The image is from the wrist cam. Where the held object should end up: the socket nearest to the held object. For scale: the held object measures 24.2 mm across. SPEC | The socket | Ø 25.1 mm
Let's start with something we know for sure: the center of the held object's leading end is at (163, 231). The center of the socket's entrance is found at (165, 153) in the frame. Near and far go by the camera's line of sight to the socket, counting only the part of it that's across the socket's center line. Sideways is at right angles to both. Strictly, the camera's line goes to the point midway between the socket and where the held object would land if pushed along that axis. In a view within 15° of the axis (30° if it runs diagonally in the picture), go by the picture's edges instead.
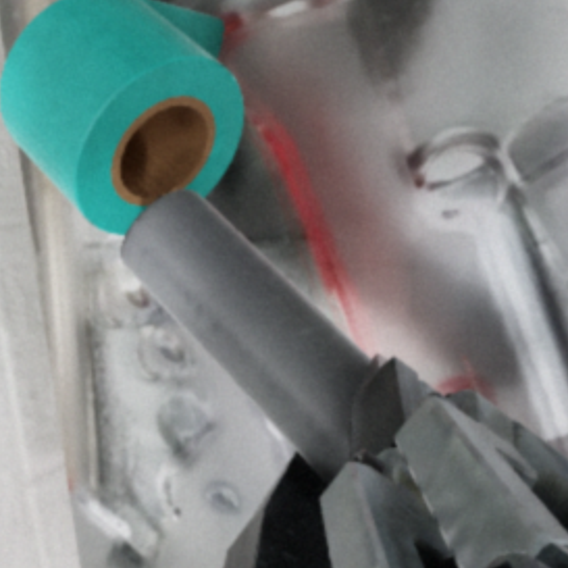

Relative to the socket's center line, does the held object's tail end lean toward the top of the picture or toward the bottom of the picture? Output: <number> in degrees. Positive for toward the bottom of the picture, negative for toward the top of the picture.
0
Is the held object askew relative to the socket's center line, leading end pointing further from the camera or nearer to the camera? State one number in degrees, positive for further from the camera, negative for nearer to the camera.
-4
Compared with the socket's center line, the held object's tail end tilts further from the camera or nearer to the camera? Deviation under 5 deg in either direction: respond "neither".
neither
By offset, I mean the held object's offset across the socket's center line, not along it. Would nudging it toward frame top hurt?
No
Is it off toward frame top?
No
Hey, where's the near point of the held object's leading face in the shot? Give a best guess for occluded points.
(141, 212)
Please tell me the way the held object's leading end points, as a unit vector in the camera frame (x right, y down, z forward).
[-0.66, -0.66, 0.37]
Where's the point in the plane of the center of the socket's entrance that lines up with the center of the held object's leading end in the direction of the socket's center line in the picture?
(132, 199)
